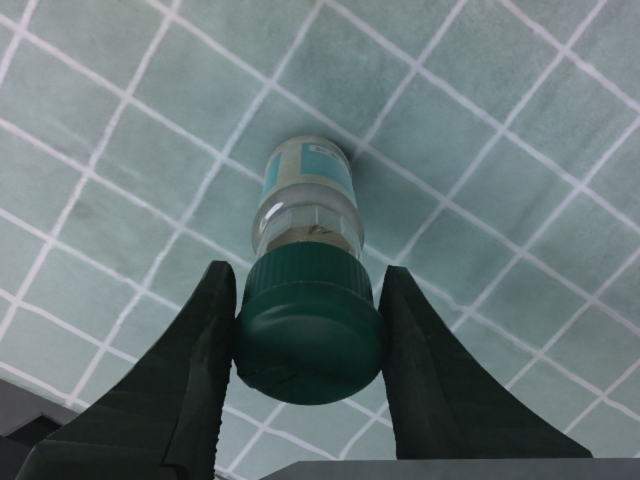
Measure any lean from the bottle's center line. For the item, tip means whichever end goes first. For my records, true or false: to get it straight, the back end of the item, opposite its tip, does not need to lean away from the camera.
True
